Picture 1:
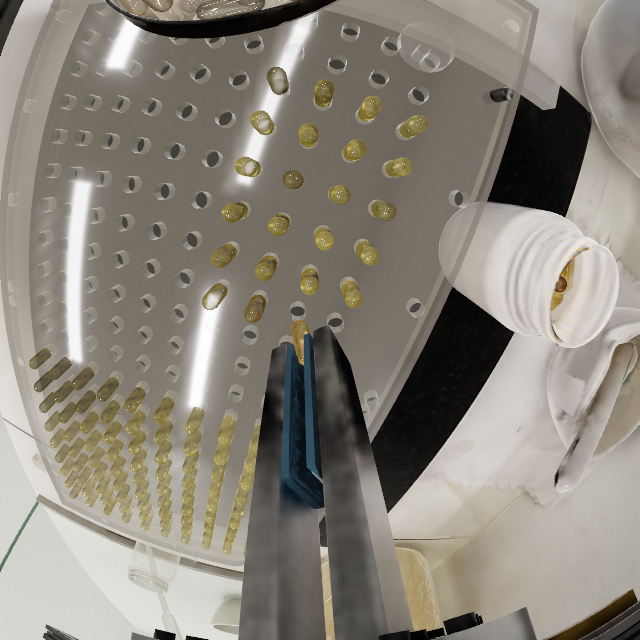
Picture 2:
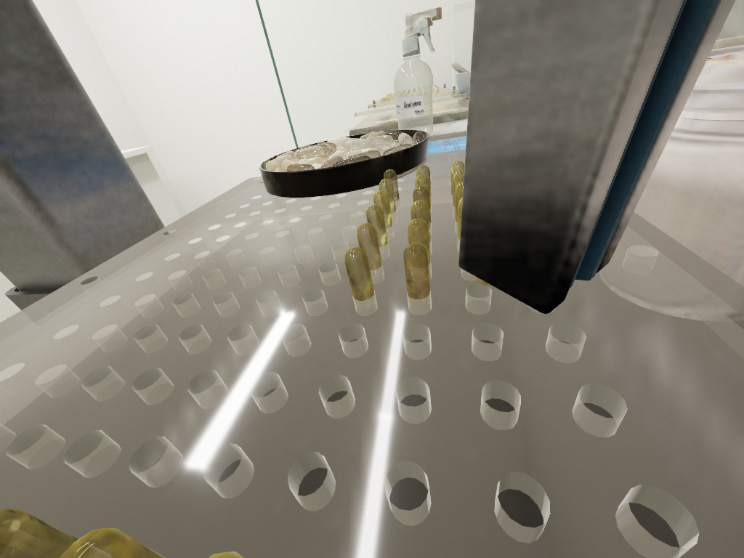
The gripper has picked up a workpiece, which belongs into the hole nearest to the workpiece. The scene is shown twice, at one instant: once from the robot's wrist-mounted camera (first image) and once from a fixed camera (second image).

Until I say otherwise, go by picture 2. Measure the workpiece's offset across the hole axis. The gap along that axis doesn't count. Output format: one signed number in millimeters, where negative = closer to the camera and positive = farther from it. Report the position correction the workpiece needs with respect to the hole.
1.4
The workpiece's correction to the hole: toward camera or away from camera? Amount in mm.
Away from camera, 1.4 mm.
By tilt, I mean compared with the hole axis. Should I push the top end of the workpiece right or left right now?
Left
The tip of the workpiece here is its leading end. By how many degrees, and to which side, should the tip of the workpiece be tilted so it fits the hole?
19° to the right
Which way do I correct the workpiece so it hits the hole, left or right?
left
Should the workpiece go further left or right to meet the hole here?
left
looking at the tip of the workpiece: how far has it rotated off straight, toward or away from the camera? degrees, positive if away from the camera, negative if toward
+14°
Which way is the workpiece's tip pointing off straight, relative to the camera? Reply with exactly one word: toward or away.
away
